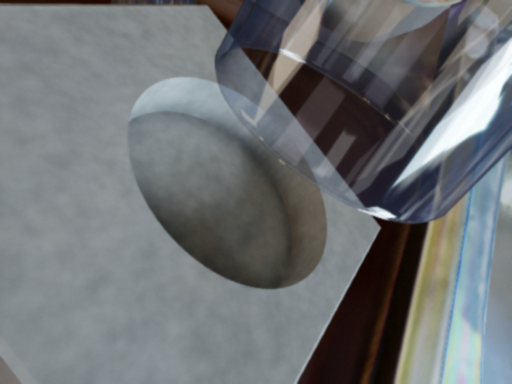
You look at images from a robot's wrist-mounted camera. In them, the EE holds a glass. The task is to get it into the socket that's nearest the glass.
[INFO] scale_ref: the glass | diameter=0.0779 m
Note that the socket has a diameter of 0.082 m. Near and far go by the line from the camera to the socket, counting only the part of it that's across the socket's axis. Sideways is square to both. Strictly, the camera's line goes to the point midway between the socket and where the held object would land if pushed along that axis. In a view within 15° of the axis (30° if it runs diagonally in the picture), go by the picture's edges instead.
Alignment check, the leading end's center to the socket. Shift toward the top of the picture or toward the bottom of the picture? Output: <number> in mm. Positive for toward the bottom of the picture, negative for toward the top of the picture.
-6.7
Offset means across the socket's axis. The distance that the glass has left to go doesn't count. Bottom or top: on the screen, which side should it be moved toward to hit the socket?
top
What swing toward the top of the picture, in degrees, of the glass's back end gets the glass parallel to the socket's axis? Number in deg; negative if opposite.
-14
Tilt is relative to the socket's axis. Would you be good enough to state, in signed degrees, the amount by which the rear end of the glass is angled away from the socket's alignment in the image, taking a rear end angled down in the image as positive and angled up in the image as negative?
-14°
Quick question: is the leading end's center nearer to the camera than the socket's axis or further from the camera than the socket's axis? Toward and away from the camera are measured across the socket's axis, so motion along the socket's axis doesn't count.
further
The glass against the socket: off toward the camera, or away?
away
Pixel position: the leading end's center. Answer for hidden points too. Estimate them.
[334, 123]
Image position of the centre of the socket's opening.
[242, 172]
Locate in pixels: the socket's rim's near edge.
[166, 232]
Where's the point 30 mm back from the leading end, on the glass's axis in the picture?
[403, 29]
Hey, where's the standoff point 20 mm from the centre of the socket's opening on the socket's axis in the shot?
[280, 139]
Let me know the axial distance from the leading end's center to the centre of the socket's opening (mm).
35.7 mm
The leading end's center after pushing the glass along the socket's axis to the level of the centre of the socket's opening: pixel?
[258, 184]
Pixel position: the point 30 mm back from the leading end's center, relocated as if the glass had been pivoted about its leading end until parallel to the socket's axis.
[424, 50]
